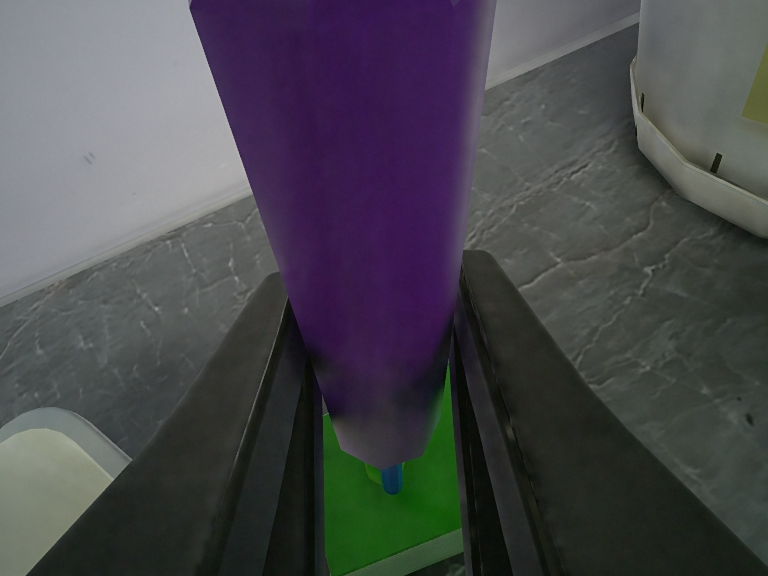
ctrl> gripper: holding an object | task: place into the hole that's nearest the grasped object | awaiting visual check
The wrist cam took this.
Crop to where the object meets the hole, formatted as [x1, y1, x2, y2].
[310, 410, 450, 550]
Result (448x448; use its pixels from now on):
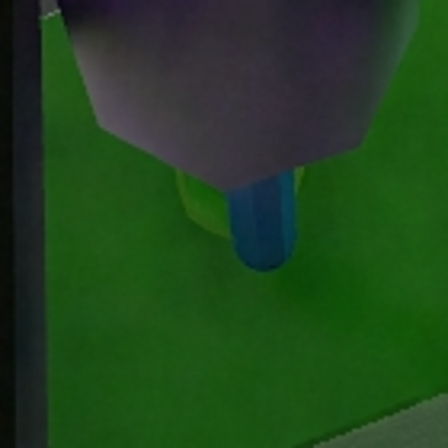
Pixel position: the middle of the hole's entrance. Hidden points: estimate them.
(238, 168)
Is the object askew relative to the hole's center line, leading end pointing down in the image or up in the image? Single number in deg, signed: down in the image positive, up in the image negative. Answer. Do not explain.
3.1
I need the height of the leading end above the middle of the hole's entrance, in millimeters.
2
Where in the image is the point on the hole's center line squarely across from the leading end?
(233, 163)
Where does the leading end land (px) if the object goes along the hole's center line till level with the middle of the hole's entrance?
(270, 250)
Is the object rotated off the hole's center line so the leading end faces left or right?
Left
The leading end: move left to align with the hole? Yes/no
Yes
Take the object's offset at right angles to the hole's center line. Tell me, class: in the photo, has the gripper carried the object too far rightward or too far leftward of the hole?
It has carried it too far rightward.
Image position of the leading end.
(264, 246)
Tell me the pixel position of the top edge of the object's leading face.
(264, 216)
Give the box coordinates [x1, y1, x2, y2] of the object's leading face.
[236, 216, 293, 276]
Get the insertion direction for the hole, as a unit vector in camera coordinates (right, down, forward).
[0.28, 0.54, 0.80]
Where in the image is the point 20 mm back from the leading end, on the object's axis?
(256, 169)
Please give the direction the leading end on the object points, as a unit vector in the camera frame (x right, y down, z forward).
[0.04, 0.60, 0.80]
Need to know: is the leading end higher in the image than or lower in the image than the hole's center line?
Lower
